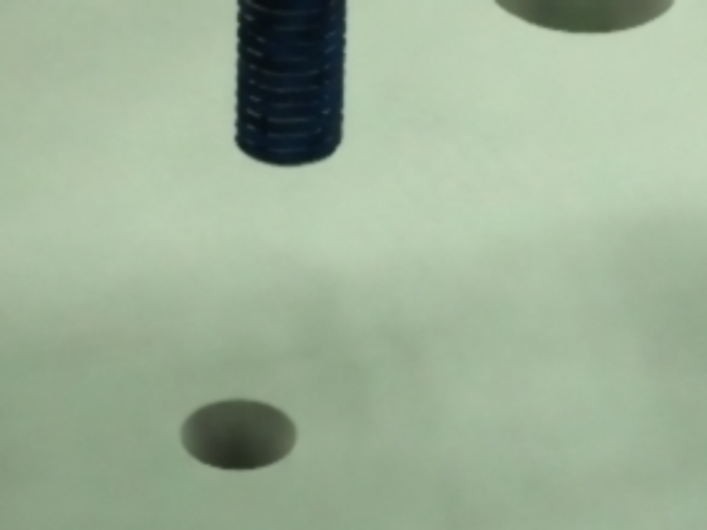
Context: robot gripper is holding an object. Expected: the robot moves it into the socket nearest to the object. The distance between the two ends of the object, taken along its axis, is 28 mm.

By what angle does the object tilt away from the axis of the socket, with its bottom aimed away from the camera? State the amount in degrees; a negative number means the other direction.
-2
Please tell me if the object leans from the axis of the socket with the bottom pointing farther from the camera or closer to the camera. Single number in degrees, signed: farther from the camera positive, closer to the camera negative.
-2
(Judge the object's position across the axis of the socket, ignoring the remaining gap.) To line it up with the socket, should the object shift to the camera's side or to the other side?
the other side
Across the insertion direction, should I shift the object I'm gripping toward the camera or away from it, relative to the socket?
I should shift it away from the camera.
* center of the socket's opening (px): (238, 433)
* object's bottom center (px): (288, 142)
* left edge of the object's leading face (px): (234, 140)
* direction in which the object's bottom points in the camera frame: [-0.07, 0.78, 0.62]
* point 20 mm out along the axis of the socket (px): (238, 219)
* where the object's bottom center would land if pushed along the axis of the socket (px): (286, 445)
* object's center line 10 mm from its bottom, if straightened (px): (289, 25)
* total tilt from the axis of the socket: 2 degrees
